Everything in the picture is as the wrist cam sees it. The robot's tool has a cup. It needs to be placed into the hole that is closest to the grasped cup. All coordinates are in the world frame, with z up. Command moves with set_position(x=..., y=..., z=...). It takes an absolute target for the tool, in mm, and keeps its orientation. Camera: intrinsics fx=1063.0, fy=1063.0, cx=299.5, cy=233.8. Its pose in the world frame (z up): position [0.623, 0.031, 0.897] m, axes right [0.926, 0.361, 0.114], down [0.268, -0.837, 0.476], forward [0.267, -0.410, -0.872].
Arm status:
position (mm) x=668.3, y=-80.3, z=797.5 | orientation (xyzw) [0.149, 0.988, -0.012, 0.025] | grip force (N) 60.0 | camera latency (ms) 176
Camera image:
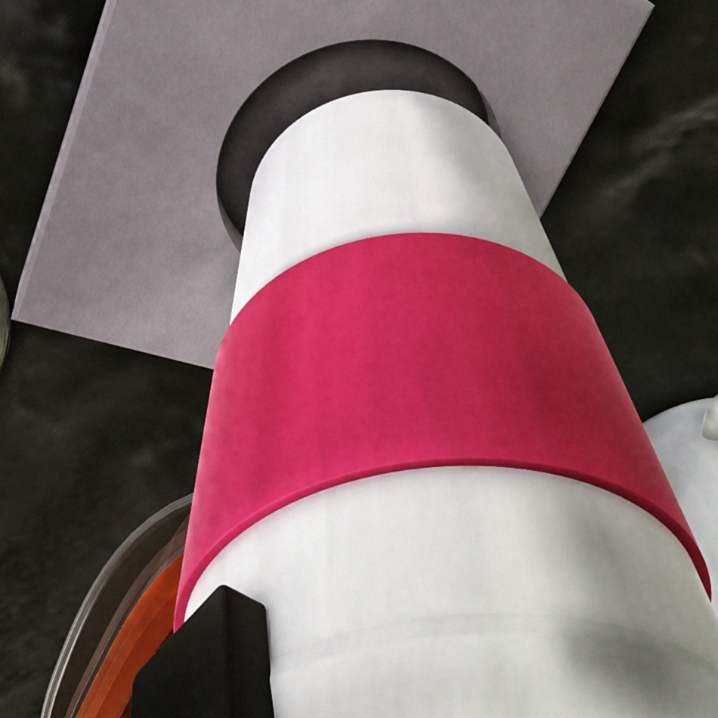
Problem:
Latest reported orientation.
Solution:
[0.149, 0.988, -0.012, 0.025]
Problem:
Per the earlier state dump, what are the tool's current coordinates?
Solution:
x=668.3, y=-80.3, z=797.5
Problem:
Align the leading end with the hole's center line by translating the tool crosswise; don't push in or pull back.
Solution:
set_position(x=662.8, y=-78.6, z=797.5)
